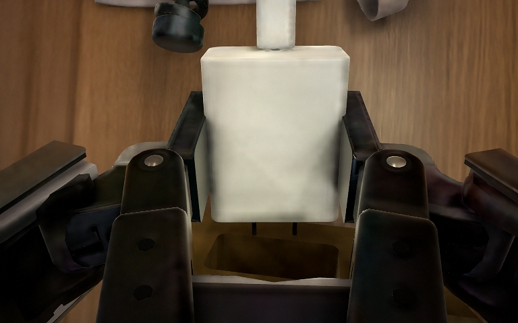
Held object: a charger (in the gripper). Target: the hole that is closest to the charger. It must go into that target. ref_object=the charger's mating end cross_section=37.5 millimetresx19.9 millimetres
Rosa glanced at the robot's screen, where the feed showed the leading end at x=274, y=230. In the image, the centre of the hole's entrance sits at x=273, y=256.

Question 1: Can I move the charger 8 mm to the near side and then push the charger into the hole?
Not yet. Swing the charger's tail end 3.1° right and 5.8° to the far side, pivoting on its leading end. Twist it 7.6° clockwise, as seen from its tail end. Then make that move, and push it straight in.
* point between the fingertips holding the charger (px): x=274, y=117
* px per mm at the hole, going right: 3.3
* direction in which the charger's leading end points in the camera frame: [0.01, 0.91, 0.41]
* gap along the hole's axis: 5 mm
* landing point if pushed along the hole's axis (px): x=273, y=243
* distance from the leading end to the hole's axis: 8 mm
